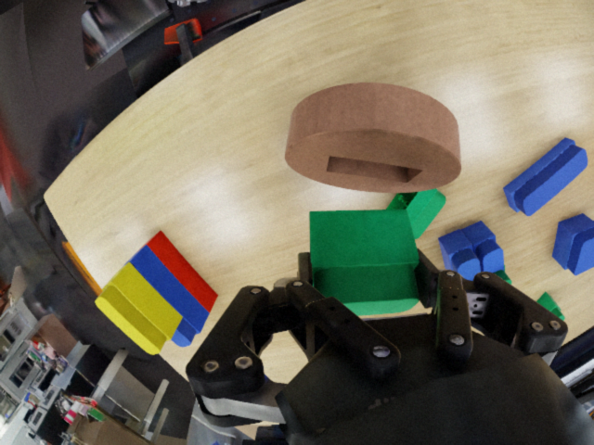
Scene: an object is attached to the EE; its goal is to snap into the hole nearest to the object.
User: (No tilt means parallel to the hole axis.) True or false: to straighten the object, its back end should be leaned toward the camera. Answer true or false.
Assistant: false
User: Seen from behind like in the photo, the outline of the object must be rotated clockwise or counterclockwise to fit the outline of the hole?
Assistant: clockwise
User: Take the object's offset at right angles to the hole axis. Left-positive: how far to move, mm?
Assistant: -8 mm
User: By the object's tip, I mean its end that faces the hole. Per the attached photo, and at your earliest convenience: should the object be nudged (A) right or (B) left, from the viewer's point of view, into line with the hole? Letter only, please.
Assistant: A
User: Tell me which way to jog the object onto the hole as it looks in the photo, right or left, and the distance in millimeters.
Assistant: Right, 8 millimeters
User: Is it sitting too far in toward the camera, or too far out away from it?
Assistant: Too far in toward the camera
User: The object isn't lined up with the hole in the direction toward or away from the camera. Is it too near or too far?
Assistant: Too near
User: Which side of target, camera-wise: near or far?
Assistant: Near.
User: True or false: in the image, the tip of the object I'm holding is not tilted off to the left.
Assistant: False
